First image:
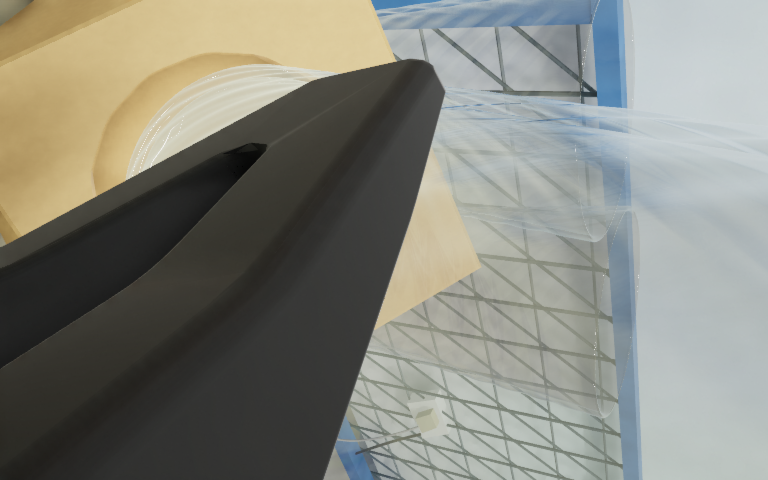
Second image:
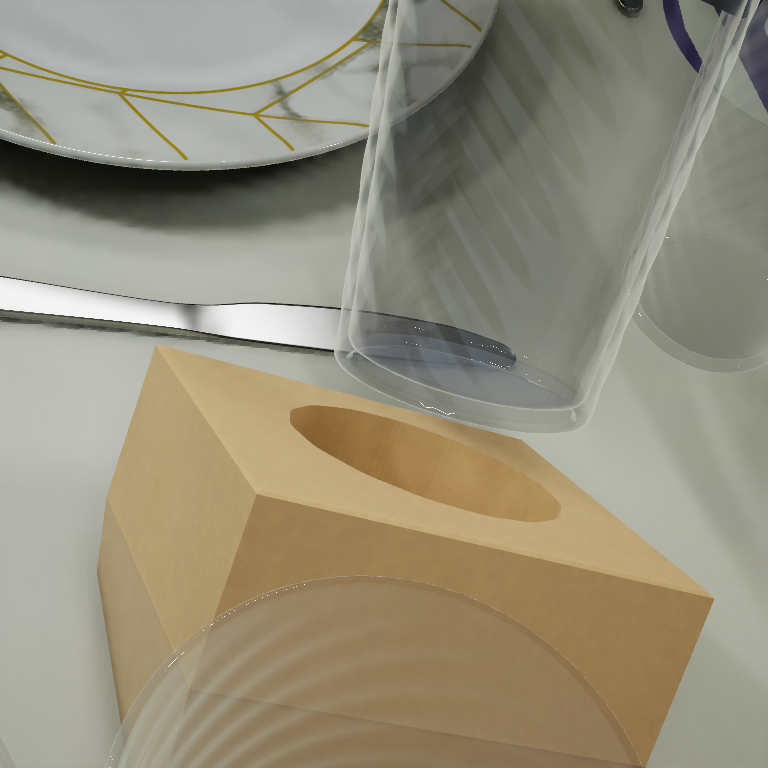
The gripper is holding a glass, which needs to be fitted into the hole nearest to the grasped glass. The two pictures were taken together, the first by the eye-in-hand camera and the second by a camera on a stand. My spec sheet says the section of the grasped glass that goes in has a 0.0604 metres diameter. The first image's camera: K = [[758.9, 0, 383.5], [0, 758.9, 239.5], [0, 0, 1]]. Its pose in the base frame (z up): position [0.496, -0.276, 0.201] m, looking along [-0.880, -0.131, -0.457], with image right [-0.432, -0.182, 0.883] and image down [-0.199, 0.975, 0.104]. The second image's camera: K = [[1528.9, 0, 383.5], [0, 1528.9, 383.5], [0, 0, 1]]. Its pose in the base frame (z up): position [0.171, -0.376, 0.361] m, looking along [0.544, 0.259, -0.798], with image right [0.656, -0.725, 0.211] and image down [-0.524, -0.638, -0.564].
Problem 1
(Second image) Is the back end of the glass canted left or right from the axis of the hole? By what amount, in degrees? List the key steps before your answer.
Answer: Leading end at (461, 387)
50 mm back along its center line: (522, 162)
If it were straight, that would be at (541, 167)
The difference has a component of 19.2 px left
At about 4.78 px/mm, that's 19.2 / 4.78 = 4.0 mm
Its back end leans asin(4.0 / 50) = 5° that way, so its leading end points right
Answer: 5° left
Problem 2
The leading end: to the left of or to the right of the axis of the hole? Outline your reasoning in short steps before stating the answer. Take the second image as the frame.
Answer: Leading end at (461, 387), hole at (425, 460)
Gap along the axis ≈ 18.7 mm
Pushed straight in, it lands at (432, 466)
Its miss has a component of 7.8 px right
Scale that way ≈ 4.55 px/mm
Offset = 7.8 / 4.55 = 1.7 mm
Answer: right
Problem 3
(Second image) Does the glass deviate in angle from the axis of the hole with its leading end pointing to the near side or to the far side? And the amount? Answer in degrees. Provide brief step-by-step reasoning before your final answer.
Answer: If it were straight, the glass would be seen about 80° from end-on
It's seen about 76° from end-on
Its back end leans 80 - 76 = 4° to the near side, so its leading end points to the far side
Answer: 4° to the far side
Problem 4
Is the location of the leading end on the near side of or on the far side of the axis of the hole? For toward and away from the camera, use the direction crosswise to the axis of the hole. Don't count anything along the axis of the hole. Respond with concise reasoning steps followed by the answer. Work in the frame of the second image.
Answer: The second image: leading end at (461, 387), hole at (425, 460)
The first image: leading end at (259, 195), hole at (232, 187)
Let g be the gap along the axis, d the offset away from the second image's camera, and s the offset to the right in the second image
s ≈ 1.7 mm
In the second image it looks 17.6 mm out along the axis: 0.98 g + 0.22 d = 17.6
In the first image it looks 3.5 mm across the axis (right is positive): -0.8 d + 0.6 s = 3.5
Solving: g = 18.7 mm, d = -3.1 mm
Answer: near side
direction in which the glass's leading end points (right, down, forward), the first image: [-0.40, -0.33, 0.86]
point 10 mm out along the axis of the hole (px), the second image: (441, 419)
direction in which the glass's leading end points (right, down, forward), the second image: [-0.24, 0.94, 0.25]
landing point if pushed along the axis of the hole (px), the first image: (245, 179)
